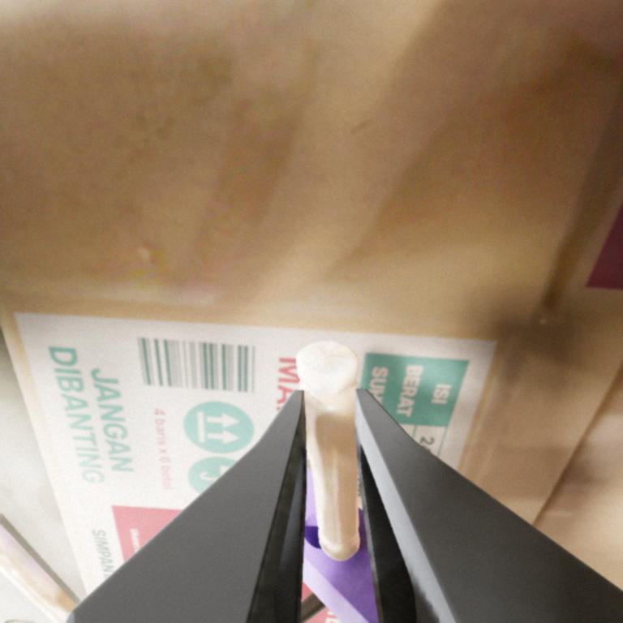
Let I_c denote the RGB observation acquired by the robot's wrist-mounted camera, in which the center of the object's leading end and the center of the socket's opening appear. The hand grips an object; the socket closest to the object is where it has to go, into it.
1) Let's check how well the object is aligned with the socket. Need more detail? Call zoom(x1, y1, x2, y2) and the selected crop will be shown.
zoom(210, 403, 430, 623)
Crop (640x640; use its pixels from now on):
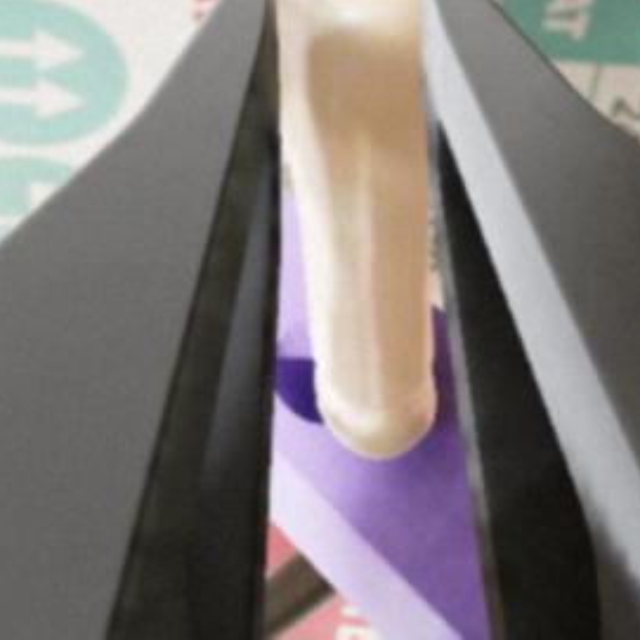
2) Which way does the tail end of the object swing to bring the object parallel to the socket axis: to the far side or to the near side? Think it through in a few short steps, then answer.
Leading end at (375, 401)
50 mm back along its center line: (356, 113)
If it were straight, that would be at (288, 118)
The difference has a component of 15.1 px to the near side
At about 7.07 px/mm, that's 15.1 / 7.07 = 2.1 mm
Its tail end leans asin(2.1 / 50) = 2° that way, so its leading end points to the far side
So: Far side
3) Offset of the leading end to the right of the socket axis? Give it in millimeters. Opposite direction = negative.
+4.6
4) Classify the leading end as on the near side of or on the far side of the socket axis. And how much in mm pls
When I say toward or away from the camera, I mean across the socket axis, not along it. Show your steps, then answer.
Leading end at (375, 401), socket at (325, 365)
Gap along the axis ≈ 1.5 mm
Pushed straight in, it lands at (377, 408)
Its miss has a component of 59.0 px to the near side
Scale that way ≈ 7.3 px/mm
Offset = 59.0 / 7.3 = 8.1 mm
So: Near side, 8.1 mm
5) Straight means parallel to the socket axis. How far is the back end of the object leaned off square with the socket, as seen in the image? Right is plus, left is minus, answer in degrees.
8°
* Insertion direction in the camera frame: [0.22, 0.86, 0.47]
